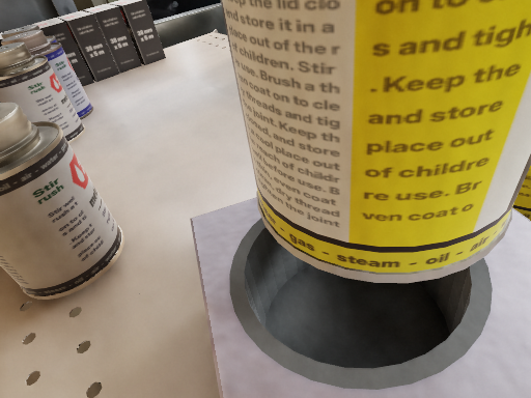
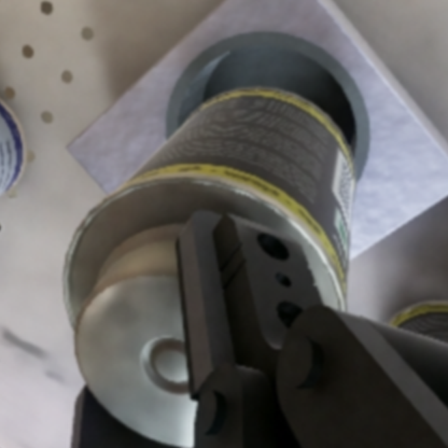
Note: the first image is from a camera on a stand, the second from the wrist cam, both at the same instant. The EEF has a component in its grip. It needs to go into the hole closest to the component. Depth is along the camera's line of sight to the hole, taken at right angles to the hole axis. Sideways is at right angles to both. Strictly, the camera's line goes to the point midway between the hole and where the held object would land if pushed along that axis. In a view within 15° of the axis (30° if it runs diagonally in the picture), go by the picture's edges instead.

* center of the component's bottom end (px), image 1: (372, 186)
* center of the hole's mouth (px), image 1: (348, 260)
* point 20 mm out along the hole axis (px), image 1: (346, 216)
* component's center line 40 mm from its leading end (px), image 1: (385, 36)
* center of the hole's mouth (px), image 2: (264, 136)
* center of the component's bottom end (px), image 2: (261, 177)
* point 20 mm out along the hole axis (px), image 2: (255, 150)
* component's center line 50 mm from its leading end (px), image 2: (228, 247)
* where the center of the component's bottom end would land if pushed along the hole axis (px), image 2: (273, 153)
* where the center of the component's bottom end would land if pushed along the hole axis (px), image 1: (371, 257)
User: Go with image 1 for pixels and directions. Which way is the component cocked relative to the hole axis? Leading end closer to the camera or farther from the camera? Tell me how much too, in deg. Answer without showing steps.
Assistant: farther, 2°
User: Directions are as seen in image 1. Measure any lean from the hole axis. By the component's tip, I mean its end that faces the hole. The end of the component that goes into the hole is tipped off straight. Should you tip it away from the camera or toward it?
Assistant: toward
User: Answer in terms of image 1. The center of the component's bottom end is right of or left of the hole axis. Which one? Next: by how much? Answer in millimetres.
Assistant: right, 7 mm
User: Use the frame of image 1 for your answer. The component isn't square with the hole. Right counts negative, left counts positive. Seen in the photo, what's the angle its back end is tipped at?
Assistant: -3°
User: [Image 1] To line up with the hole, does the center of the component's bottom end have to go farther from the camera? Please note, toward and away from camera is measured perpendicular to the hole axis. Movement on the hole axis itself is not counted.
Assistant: no
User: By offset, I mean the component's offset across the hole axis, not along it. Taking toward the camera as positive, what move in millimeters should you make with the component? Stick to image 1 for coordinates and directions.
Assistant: 2 mm
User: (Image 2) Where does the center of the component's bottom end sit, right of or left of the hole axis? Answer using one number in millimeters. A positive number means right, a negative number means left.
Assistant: 6
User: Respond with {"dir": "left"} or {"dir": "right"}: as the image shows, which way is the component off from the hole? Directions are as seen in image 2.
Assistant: {"dir": "right"}
